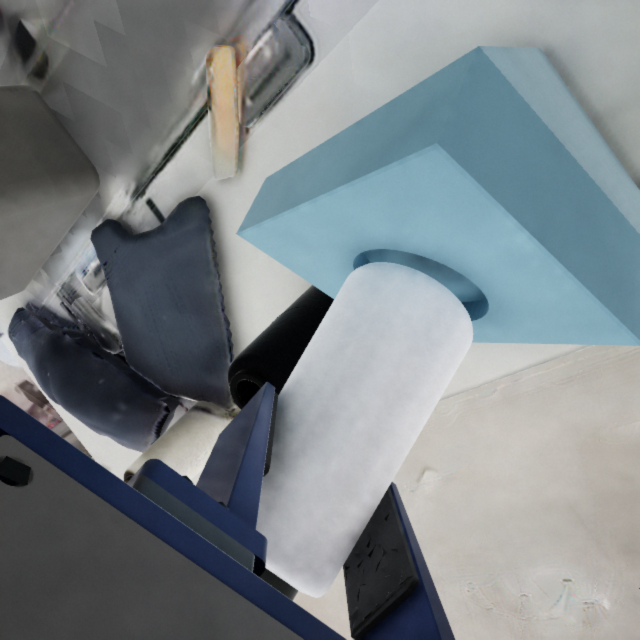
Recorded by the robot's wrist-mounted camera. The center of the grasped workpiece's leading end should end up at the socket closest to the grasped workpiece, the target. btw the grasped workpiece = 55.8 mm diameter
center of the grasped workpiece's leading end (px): [410, 307]
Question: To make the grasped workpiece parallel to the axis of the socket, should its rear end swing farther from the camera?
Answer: yes
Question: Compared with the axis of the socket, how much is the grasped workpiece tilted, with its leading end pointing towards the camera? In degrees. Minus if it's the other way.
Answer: -12
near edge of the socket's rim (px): [430, 258]
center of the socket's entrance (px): [418, 288]
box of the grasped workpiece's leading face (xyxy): [353, 259, 473, 348]
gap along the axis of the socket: 9.1 mm
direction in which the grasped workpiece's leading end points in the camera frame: [0.51, -0.75, 0.43]
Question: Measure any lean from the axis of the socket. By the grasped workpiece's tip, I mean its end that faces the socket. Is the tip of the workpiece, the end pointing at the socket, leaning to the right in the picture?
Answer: Yes
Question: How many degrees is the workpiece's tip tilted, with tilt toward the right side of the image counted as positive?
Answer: 7°
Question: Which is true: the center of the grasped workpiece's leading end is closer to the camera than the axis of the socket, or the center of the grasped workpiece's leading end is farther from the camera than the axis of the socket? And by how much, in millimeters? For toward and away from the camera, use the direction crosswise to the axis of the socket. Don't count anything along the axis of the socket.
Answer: 0.4 mm closer
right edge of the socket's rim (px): [486, 314]
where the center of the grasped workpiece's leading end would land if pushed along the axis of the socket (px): [418, 287]
